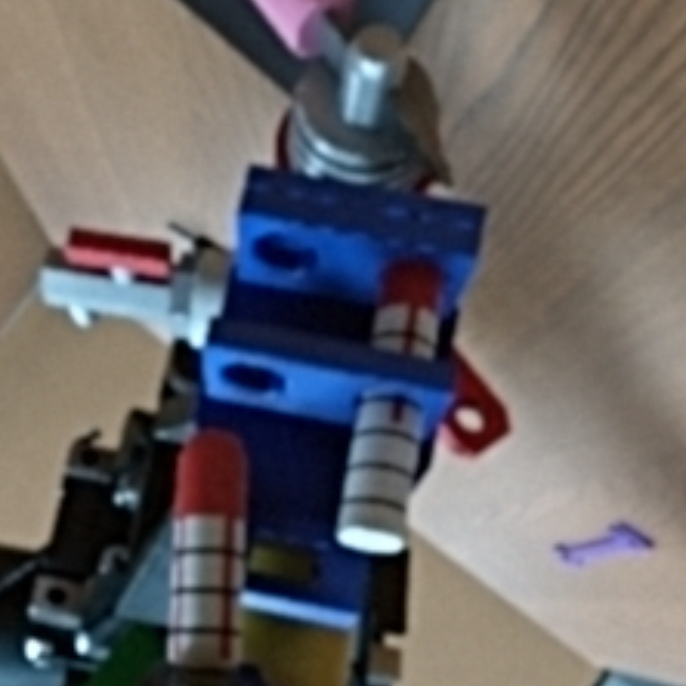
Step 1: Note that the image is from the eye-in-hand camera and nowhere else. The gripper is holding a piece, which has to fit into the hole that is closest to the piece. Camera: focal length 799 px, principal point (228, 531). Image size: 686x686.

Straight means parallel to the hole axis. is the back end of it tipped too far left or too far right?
right

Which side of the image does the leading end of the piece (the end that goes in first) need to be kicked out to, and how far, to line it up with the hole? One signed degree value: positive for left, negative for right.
-10°

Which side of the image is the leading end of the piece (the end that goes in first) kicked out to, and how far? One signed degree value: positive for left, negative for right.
10°

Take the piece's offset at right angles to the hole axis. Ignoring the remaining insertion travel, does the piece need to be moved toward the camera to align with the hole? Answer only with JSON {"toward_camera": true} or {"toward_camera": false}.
{"toward_camera": false}

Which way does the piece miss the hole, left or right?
left

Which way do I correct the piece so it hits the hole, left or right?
right
